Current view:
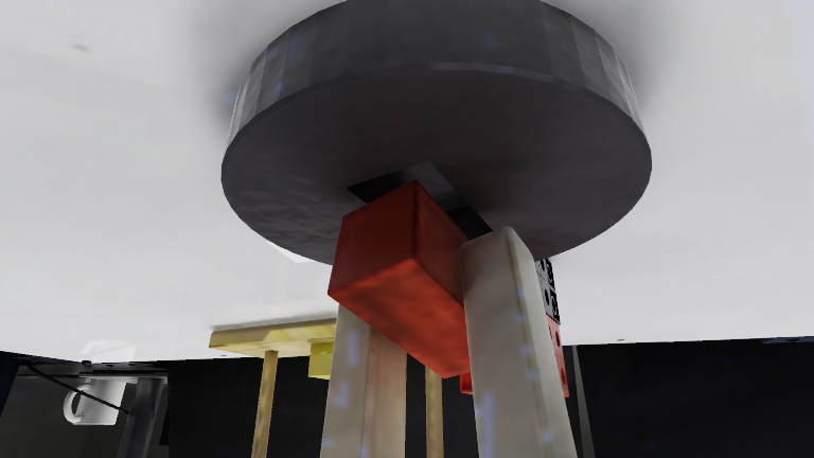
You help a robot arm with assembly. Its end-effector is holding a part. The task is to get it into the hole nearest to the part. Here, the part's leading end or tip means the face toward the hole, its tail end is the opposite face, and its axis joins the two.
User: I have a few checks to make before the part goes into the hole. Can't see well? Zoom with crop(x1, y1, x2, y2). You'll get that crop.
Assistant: crop(240, 100, 550, 410)
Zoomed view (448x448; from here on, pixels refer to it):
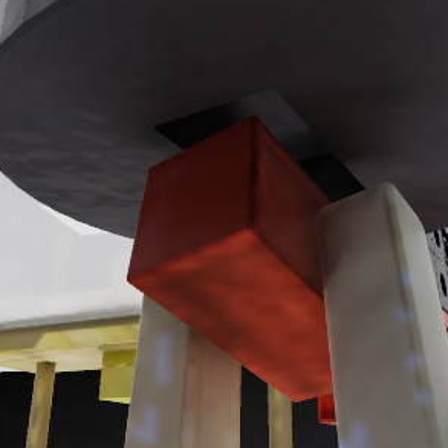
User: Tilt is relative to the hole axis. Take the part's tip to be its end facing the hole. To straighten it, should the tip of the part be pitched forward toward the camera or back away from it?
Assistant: The tip should be pitched forward toward the camera.
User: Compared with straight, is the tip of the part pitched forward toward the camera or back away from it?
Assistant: The tip is pitched back away from the camera.
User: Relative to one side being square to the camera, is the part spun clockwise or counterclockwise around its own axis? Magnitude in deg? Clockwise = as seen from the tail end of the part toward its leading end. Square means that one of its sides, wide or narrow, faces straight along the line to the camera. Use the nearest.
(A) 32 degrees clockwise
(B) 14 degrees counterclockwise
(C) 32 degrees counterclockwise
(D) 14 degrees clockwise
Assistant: C
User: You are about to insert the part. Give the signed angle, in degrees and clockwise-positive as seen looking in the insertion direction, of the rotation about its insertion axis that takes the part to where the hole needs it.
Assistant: +5°
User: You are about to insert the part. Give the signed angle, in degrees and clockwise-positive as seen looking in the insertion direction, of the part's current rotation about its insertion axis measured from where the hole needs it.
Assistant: -5°
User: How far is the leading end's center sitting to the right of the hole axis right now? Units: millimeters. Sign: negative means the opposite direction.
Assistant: -0.3
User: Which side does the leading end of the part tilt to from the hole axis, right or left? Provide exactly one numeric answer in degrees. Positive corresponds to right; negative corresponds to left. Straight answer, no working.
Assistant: 1
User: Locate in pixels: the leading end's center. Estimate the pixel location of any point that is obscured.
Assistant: (276, 221)
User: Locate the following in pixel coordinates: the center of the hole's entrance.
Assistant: (276, 167)
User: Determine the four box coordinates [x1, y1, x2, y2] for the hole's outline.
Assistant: [150, 88, 375, 219]
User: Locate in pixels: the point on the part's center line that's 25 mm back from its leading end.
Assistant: (276, 315)
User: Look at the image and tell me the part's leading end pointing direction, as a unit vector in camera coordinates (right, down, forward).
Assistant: [0.04, -0.73, 0.68]
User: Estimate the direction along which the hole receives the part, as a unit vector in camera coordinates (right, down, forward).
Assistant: [0.00, -0.91, 0.42]
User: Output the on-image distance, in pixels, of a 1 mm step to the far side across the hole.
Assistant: 1.8
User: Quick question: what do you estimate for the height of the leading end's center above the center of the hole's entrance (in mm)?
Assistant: 14.1 mm
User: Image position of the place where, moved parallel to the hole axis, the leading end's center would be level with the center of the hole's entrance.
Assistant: (275, 167)
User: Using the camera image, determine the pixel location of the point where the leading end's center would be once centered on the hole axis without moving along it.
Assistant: (277, 221)
